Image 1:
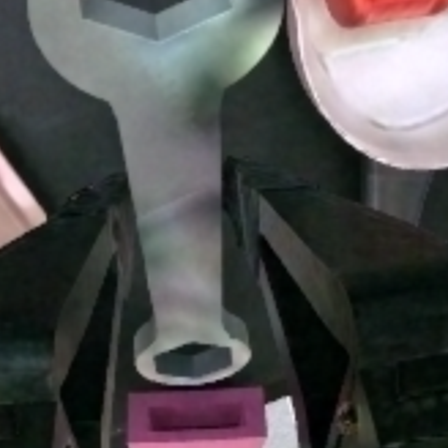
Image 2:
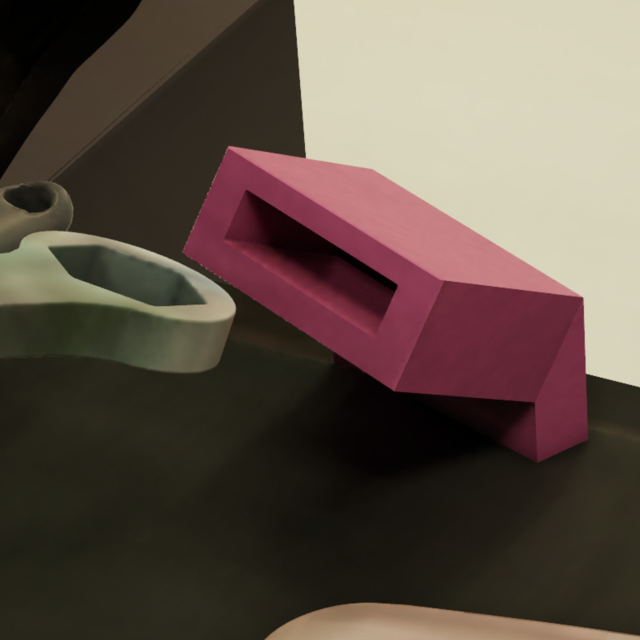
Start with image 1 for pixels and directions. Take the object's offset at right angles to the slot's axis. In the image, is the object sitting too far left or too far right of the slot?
Left
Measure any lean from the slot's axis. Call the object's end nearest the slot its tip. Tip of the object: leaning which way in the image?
Right
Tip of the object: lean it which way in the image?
Left
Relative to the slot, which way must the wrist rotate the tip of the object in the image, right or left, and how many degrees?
Left, 2 degrees
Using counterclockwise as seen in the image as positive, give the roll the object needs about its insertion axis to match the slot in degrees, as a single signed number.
-3
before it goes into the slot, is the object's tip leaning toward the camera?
yes
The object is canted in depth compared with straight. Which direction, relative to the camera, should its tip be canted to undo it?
Away from the camera
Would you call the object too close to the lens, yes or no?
No
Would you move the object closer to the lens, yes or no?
Yes
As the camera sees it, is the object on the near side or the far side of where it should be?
the far side
